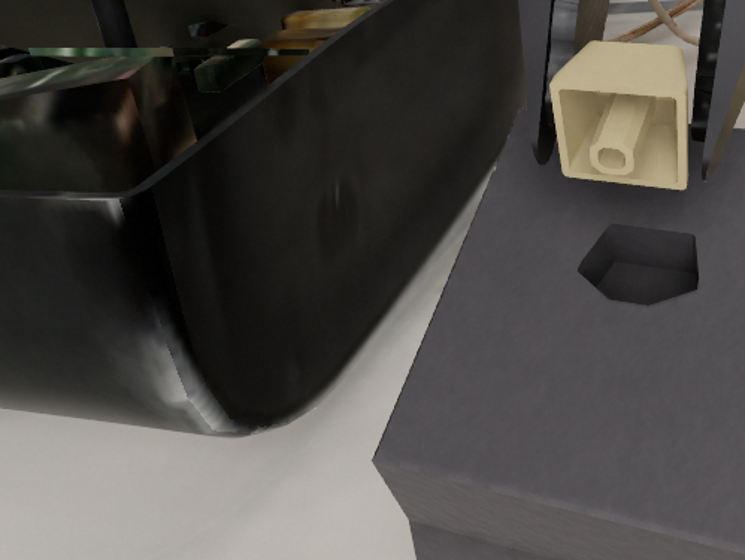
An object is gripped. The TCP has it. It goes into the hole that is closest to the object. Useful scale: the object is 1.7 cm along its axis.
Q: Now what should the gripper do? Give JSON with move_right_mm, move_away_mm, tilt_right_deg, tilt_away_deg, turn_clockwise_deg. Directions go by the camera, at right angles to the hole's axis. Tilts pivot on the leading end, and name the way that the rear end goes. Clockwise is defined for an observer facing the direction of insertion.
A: {"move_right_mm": 0.6, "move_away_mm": -0.8, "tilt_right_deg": -1, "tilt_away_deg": -3, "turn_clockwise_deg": 0}

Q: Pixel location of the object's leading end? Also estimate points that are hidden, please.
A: (627, 170)

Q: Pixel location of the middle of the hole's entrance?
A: (640, 264)

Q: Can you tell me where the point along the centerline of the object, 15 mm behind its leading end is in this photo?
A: (622, 84)

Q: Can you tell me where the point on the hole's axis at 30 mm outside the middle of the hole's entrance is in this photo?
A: (628, 125)

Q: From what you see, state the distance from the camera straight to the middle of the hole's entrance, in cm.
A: 15.8 cm

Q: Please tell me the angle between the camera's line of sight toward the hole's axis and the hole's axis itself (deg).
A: 37°

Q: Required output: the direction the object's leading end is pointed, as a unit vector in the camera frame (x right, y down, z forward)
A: [0.23, 0.56, 0.80]

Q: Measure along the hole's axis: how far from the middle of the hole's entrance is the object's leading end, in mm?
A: 20.5 mm

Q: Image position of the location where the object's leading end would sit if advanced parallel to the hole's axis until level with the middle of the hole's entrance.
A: (636, 261)
